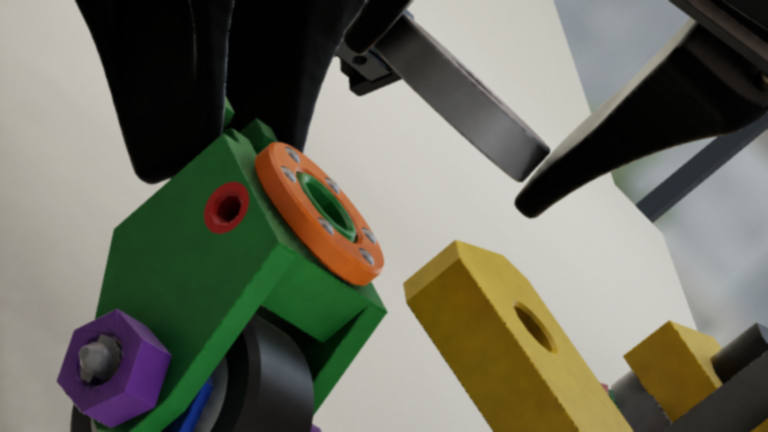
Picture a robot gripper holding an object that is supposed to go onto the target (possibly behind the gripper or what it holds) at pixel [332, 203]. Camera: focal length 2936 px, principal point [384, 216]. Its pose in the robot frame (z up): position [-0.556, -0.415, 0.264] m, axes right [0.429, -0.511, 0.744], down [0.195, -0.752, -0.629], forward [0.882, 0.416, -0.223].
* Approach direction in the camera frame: [-0.74, 0.63, 0.22]
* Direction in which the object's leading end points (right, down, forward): [-0.68, 0.73, 0.09]
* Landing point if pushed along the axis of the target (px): [335, 209]
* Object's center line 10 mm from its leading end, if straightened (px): [479, 87]
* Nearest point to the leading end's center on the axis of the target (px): [443, 108]

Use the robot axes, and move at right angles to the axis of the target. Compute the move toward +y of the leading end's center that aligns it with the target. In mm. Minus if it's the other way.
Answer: 2.1

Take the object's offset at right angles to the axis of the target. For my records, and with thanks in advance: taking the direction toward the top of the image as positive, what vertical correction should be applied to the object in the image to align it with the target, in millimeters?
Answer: +1.6 mm

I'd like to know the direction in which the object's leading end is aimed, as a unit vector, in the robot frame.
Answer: [-0.07, -0.16, -0.98]

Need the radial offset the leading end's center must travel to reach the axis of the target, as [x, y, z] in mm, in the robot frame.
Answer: [0.5, 2.1, 0.0]

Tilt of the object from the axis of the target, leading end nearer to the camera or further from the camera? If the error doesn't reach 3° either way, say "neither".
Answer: Nearer

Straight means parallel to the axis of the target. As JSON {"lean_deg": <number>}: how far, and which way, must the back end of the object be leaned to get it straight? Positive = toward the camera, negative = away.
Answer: {"lean_deg": 8}

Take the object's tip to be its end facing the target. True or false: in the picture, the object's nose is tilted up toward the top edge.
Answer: False

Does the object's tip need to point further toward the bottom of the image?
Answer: No

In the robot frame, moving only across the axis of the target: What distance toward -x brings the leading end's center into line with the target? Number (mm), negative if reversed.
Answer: -0.5
